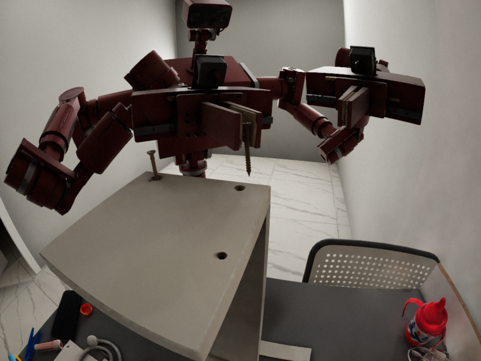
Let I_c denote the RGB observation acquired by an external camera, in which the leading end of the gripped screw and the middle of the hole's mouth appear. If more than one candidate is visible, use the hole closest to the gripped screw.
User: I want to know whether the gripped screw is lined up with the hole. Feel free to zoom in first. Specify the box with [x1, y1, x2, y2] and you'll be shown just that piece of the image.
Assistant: [200, 110, 300, 210]
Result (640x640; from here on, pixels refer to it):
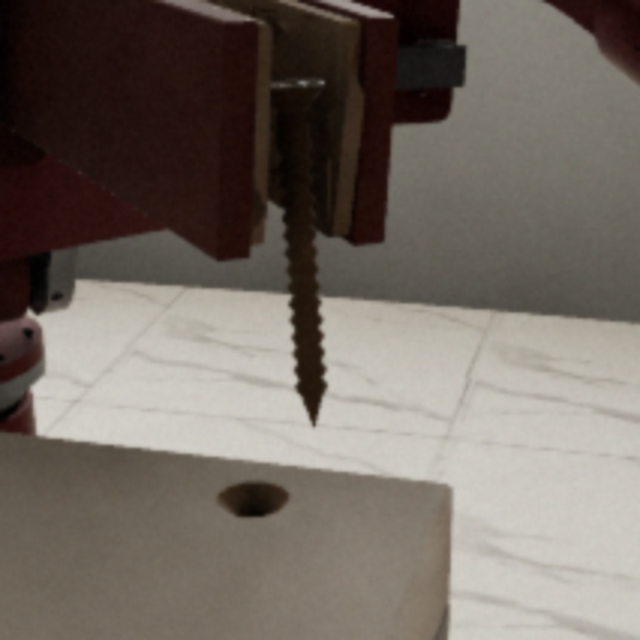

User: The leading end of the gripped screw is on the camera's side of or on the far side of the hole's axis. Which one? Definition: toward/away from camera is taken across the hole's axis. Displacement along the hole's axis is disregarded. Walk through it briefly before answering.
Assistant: Lower end at (314, 430), hole at (253, 499)
Gap along the axis ≈ 5.1 mm
Pushed straight in, it lands at (315, 472)
Its miss has a component of 25.0 px away from the camera
Scale that way ≈ 4.5 px/mm
Offset = 25.0 / 4.5 = 5.6 mm
=> Far side

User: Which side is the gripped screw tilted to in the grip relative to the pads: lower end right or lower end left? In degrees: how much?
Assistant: 4° right
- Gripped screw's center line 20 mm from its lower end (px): (300, 245)
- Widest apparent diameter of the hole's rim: 62 px
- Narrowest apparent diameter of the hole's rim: 30 px
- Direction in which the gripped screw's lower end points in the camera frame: [0.08, 0.93, 0.35]
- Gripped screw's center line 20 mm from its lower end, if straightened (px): (310, 250)
